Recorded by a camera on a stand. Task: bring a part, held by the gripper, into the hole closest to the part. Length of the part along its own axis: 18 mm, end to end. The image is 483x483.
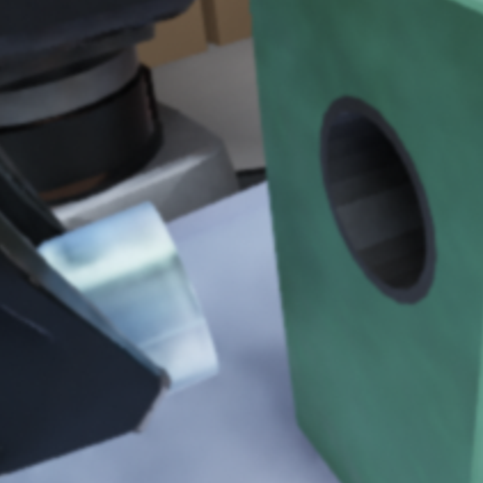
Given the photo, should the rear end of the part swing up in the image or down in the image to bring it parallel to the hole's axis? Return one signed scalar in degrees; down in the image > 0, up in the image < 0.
-3
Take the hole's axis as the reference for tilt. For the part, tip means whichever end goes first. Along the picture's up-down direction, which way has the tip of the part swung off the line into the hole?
Upward
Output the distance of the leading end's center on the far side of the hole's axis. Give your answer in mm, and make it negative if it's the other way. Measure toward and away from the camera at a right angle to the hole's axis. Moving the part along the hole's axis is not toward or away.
0.9
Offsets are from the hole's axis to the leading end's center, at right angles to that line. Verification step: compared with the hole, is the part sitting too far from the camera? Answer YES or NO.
YES
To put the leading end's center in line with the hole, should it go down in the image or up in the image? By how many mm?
Up, 1.6 mm
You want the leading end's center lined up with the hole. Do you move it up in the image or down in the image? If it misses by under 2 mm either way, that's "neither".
neither
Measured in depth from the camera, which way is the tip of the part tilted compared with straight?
Toward the camera
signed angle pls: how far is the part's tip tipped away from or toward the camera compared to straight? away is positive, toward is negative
-3°
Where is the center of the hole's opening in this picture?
(372, 201)
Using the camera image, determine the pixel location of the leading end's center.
(182, 287)
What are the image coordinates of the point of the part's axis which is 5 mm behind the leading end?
(132, 307)
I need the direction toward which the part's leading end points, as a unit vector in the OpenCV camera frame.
[0.85, -0.34, 0.39]
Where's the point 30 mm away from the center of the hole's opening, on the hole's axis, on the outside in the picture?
(84, 302)
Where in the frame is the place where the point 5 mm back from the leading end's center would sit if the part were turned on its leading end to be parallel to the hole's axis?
(132, 304)
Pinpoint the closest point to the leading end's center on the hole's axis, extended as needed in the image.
(178, 270)
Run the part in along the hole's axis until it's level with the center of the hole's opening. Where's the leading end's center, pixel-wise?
(374, 217)
